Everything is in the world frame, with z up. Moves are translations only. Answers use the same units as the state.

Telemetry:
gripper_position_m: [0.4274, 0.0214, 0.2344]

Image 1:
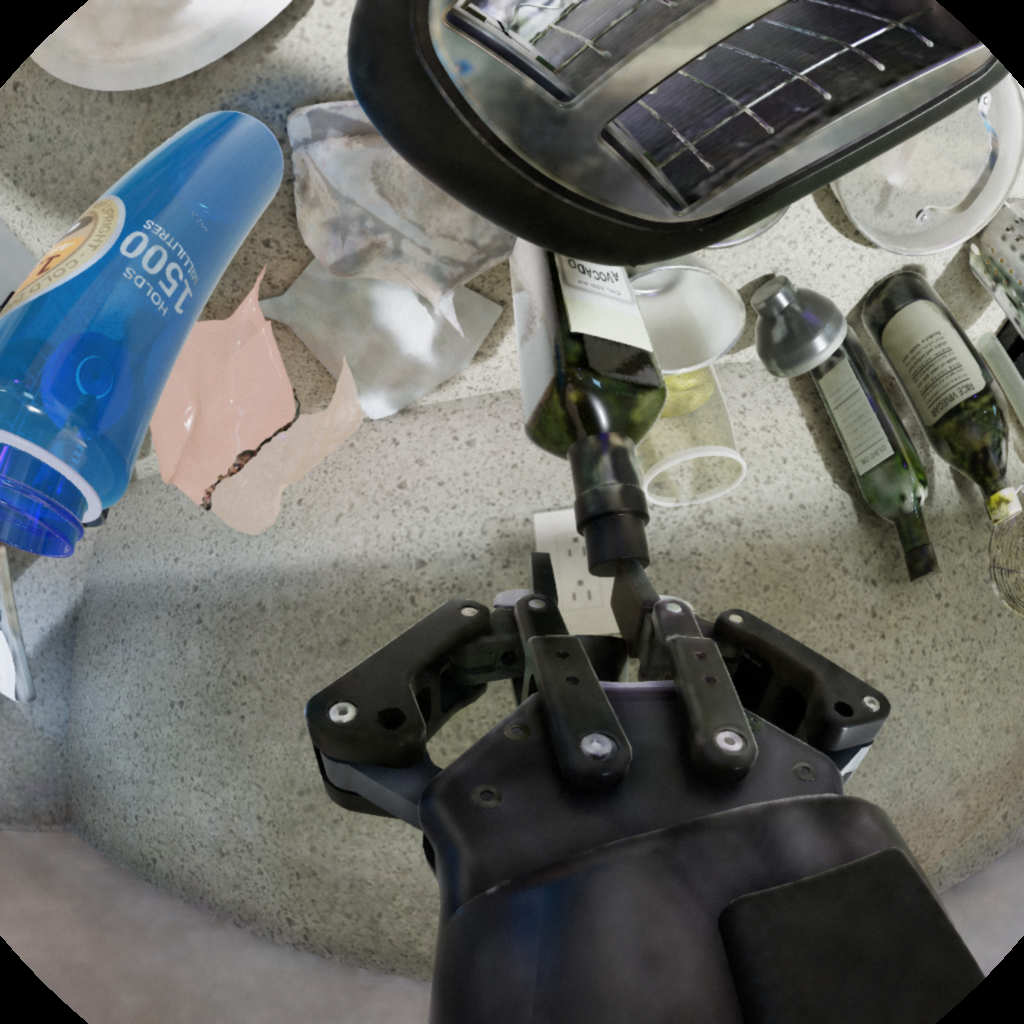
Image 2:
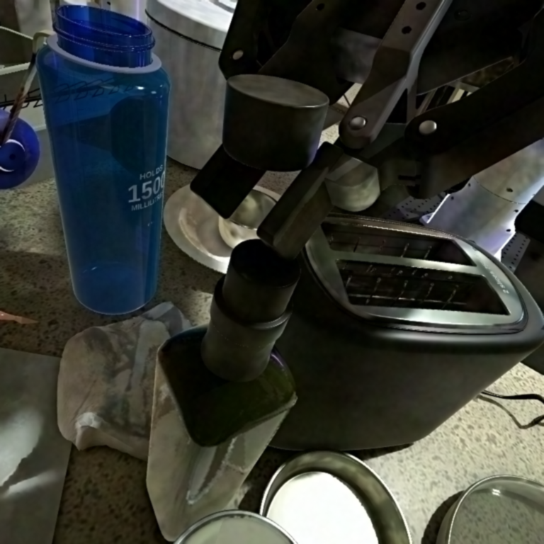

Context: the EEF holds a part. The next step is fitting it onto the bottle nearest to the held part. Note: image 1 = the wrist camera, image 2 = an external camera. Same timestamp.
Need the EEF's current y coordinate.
0.0214 m
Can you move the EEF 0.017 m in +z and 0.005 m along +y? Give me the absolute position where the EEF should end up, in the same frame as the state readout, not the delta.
[0.4274, 0.0264, 0.2514]
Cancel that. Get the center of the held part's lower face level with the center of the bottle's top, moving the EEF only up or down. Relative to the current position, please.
[0.0000, 0.0000, -0.0286]
